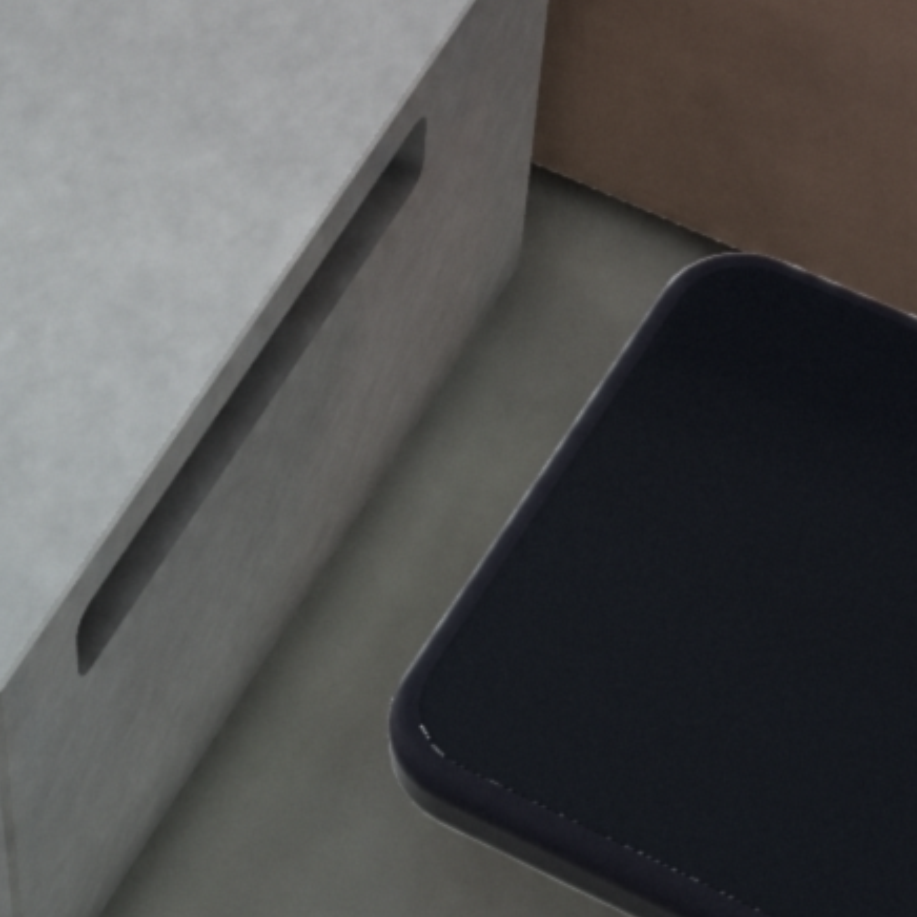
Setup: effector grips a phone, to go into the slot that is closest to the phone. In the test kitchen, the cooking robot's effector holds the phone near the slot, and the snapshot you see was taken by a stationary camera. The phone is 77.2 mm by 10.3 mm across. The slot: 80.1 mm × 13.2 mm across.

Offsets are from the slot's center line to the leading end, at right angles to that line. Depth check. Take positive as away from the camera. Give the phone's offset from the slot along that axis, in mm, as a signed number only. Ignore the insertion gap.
-4.3
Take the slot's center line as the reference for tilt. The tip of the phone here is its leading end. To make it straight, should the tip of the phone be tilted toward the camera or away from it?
The tip should be tilted 5° toward the camera.
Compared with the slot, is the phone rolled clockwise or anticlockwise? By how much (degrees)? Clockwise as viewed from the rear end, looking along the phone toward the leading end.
2 degrees anticlockwise
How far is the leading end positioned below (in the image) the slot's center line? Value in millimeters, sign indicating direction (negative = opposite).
-1.8
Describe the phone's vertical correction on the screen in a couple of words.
Move it down
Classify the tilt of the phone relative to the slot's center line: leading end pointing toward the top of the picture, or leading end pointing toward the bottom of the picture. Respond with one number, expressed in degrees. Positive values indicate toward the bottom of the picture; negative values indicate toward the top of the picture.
0
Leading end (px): (535, 495)
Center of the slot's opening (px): (258, 386)
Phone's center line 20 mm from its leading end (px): (699, 570)
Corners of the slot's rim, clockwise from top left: (428, 105), (422, 175), (78, 686), (75, 623)
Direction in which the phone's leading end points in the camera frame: [-0.85, -0.40, 0.35]
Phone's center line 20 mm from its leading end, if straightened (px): (701, 572)
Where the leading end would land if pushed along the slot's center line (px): (256, 367)
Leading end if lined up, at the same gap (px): (535, 514)
